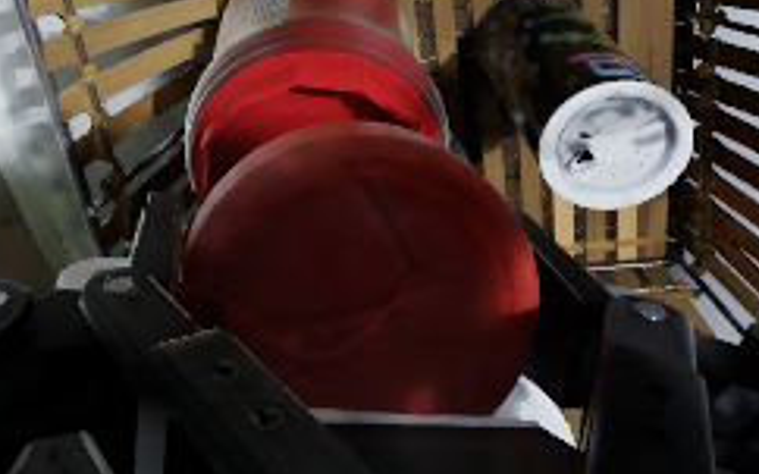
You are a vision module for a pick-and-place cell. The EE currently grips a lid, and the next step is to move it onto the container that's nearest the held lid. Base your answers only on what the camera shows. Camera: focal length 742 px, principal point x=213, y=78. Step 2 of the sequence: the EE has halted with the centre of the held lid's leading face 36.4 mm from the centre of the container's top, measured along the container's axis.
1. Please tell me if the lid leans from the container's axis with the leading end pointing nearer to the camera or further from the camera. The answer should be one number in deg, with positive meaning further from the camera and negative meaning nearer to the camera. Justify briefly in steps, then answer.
Leading end at x=348, y=283
10 mm back along its center line: x=358, y=307
If it were straight, that would be at x=350, y=319
The difference has a component of 10.1 px nearer to the camera
At about 4.37 px/mm, that's 10.1 / 4.37 = 2.3 mm
Its back end leans asin(2.3 / 10) = 13° that way, so its leading end points further from the camera
So: 13

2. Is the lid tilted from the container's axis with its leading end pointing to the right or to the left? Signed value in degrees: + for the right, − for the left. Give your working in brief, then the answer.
Leading end at x=348, y=283
10 mm back along its center line: x=358, y=307
If it were straight, that would be at x=350, y=319
The difference has a component of 7.5 px to the right
At about 5.6 px/mm, that's 7.5 / 5.6 = 1.3 mm
Its back end leans asin(1.3 / 10) = 7° that way, so its leading end points to the left
So: -7

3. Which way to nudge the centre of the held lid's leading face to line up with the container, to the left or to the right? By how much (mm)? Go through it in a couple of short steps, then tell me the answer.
Leading end at x=348, y=283, container at x=314, y=190
Gap along the axis ≈ 36.4 mm
Pushed straight on, it lands at x=341, y=184
Its miss has a component of 27.3 px to the right
Scale that way ≈ 4.21 px/mm
Offset = 27.3 / 4.21 = 6.5 mm
So: 6.5 mm left

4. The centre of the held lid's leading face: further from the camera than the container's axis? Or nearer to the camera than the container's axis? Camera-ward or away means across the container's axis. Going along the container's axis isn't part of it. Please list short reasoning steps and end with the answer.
Leading end at x=348, y=283, container at x=314, y=190
Gap along the axis ≈ 36.4 mm
Pushed straight on, it lands at x=341, y=184
Its miss has a component of 6.1 px nearer to the camera
Scale that way ≈ 3.58 px/mm
Offset = 6.1 / 3.58 = 1.7 mm
So: nearer

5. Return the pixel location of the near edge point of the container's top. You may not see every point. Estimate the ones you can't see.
x=309, y=80

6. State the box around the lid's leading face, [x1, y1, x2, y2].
[181, 119, 516, 435]

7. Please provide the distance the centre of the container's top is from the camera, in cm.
18.3 cm

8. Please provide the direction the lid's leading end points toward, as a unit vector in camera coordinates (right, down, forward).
[0.01, -0.17, 0.99]

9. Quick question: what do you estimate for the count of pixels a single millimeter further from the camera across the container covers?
3.6

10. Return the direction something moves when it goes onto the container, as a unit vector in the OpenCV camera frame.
[0.12, -0.40, 0.91]

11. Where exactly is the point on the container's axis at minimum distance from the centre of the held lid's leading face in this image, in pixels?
x=315, y=290
